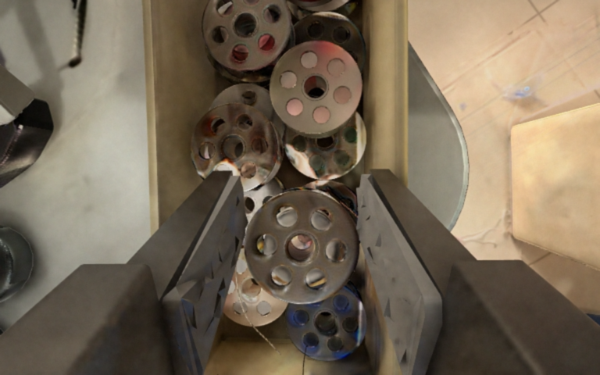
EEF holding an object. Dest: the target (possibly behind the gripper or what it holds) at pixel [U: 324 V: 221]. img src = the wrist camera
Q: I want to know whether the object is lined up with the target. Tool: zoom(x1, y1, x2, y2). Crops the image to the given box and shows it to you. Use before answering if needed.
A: zoom(210, 130, 410, 330)
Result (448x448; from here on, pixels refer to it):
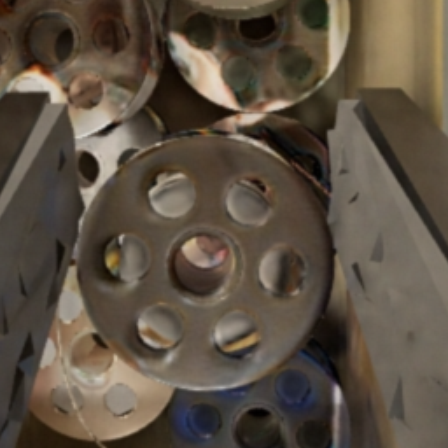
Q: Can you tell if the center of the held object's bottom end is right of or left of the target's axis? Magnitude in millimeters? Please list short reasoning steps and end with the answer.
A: Leading end at (206, 241), target at (257, 205)
Gap along the axis ≈ 18.3 mm
Pushed straight on, it lands at (216, 218)
Its miss has a component of 41.1 px left
Scale that way ≈ 7.05 px/mm
Offset = 41.1 / 7.05 = 5.8 mm
Final answer: left, 5.8 mm
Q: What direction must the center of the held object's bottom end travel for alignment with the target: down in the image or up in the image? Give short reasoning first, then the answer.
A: Leading end at (206, 241), target at (257, 205)
Gap along the axis ≈ 18.3 mm
Pushed straight on, it lands at (216, 218)
Its miss has a component of 13.3 px down in the image
Scale that way ≈ 7.02 px/mm
Offset = 13.3 / 7.02 = 1.9 mm
Final answer: up
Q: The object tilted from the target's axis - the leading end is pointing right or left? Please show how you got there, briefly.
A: Leading end at (206, 241)
10 mm back along its center line: (205, 263)
If it were straight, that would be at (198, 259)
The difference has a component of 6.3 px right
At about 9.77 px/mm, that's 6.3 / 9.77 = 0.6 mm
Its tail end leans asin(0.6 / 10) = 3° that way, so its leading end points left
Final answer: left
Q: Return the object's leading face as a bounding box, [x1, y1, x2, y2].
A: [94, 129, 318, 351]
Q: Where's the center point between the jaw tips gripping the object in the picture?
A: (203, 165)
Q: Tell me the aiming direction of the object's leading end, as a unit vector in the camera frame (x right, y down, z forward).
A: [0.02, -0.06, 1.00]
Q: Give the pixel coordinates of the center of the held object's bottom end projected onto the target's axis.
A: (256, 225)
